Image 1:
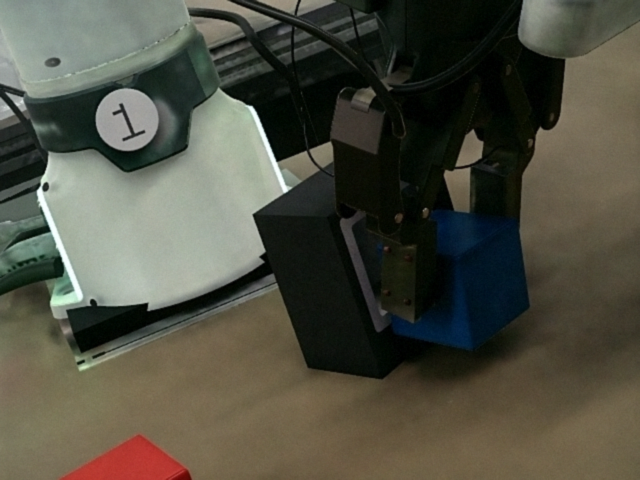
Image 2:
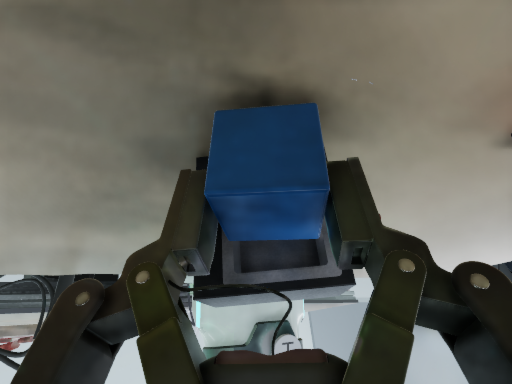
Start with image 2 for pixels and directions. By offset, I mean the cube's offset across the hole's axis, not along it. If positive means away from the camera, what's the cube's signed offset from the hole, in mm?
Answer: +12.4 mm
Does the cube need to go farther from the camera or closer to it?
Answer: Closer to the camera, by 12.4 mm.
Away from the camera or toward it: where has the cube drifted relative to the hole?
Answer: Away from it
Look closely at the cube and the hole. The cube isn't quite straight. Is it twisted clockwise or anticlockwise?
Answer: clockwise
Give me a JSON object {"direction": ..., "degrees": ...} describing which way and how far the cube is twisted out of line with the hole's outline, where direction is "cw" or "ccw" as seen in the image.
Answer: {"direction": "cw", "degrees": 5}
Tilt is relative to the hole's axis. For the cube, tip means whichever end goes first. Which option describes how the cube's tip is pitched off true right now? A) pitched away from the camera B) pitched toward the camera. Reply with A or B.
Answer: B
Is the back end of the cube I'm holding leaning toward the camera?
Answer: No.
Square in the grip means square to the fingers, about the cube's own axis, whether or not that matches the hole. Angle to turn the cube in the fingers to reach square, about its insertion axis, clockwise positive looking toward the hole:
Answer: -2°
